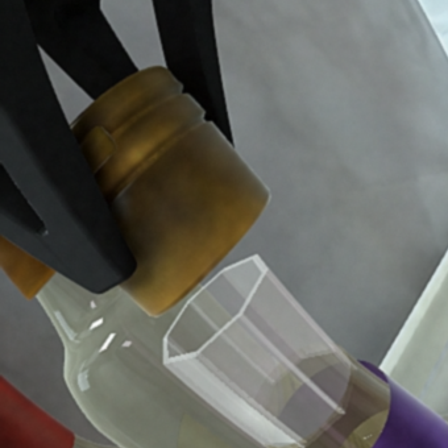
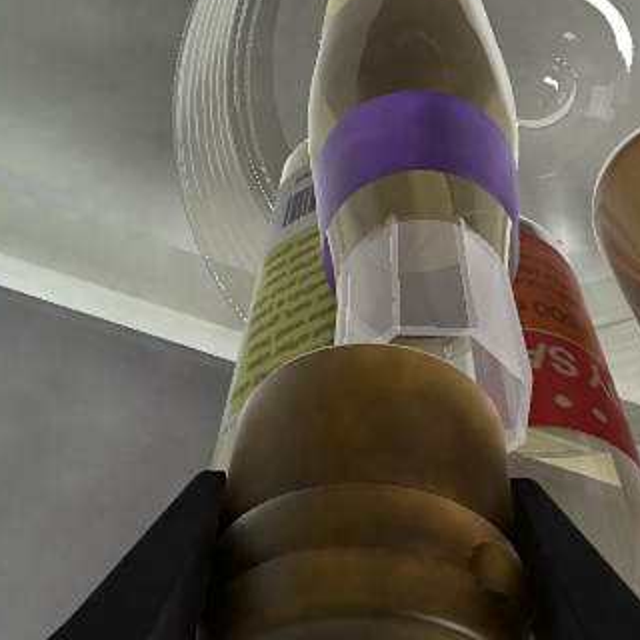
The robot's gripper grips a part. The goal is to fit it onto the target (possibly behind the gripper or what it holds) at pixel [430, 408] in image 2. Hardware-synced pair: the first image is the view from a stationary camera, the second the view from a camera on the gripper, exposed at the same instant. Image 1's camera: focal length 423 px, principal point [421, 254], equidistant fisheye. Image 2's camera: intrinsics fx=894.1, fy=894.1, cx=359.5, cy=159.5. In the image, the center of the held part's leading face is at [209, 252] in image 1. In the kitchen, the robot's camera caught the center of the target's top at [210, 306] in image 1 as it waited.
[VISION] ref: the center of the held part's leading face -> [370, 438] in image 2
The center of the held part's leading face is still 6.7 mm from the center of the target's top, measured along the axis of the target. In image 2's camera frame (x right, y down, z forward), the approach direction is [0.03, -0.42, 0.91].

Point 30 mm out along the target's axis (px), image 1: [106, 181]
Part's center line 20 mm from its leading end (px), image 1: [140, 176]
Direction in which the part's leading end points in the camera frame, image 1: [0.55, 0.70, 0.46]
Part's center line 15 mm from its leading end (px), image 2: [366, 542]
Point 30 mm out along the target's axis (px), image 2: [442, 602]
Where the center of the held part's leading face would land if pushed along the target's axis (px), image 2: [371, 403]
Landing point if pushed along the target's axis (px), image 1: [230, 277]
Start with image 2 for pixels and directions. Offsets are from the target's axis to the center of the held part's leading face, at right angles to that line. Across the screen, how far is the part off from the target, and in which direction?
7.9 mm to the left
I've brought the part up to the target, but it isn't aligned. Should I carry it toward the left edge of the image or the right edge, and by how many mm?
The right edge, 7.9 mm
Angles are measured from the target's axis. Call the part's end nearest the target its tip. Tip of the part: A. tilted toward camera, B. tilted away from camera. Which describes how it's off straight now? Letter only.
A
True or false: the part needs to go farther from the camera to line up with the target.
True
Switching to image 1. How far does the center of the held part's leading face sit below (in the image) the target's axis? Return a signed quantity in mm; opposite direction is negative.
-6.7
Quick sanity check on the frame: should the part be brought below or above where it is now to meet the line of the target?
Below
